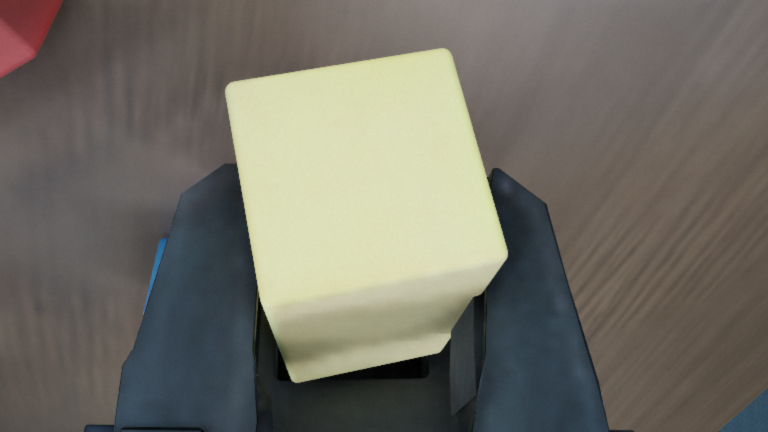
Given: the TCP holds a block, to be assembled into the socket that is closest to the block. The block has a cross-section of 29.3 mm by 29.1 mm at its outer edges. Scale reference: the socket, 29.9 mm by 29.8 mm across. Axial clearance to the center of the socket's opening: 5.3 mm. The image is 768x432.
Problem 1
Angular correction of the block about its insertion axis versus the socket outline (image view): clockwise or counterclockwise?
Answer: clockwise
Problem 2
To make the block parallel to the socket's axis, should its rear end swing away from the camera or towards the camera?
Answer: away
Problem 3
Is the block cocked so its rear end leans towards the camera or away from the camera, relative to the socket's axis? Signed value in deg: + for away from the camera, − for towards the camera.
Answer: -6
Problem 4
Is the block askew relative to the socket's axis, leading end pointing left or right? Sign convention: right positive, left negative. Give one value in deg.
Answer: +1
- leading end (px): [352, 294]
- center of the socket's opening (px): [351, 305]
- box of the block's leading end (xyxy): [265, 211, 443, 385]
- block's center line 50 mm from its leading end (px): [360, 201]
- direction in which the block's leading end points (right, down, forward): [-0.06, 0.34, 0.94]
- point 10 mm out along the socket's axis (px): [353, 287]
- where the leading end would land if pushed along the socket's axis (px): [351, 303]
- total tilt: 6 deg
